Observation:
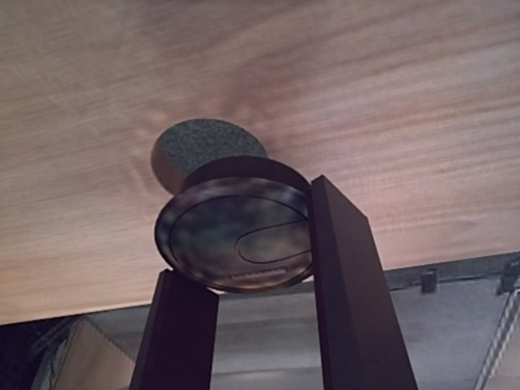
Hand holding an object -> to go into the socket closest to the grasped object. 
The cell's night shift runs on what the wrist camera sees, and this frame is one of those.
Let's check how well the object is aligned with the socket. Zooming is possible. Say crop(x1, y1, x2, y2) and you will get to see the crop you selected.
crop(90, 10, 410, 330)
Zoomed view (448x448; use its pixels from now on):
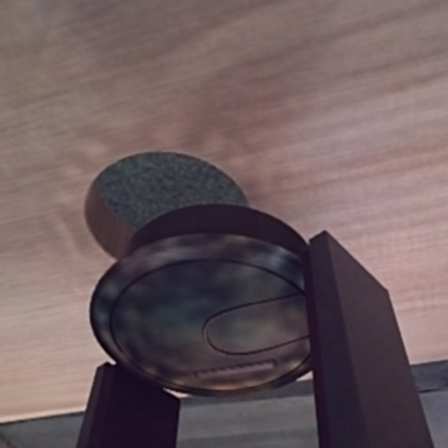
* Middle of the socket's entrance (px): [168, 222]
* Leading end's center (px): [219, 279]
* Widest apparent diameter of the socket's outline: 167 px
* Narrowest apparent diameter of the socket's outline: 123 px
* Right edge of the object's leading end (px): [315, 290]
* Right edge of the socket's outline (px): [251, 232]
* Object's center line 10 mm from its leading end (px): [217, 315]
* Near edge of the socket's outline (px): [173, 152]
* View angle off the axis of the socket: 42°
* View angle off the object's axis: 47°
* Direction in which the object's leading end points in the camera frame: [0.01, -0.70, 0.71]
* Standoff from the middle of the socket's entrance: 31.7 mm
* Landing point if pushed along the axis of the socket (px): [224, 188]
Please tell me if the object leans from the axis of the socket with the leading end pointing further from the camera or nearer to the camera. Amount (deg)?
Further, 1°
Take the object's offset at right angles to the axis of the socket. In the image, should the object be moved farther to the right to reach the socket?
No
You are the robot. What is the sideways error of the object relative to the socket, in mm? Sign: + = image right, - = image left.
+13.5 mm
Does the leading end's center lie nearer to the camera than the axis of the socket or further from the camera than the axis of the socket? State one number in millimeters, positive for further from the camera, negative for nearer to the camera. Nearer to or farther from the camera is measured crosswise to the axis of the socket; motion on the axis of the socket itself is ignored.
-13.7
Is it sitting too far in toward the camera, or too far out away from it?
Too far in toward the camera
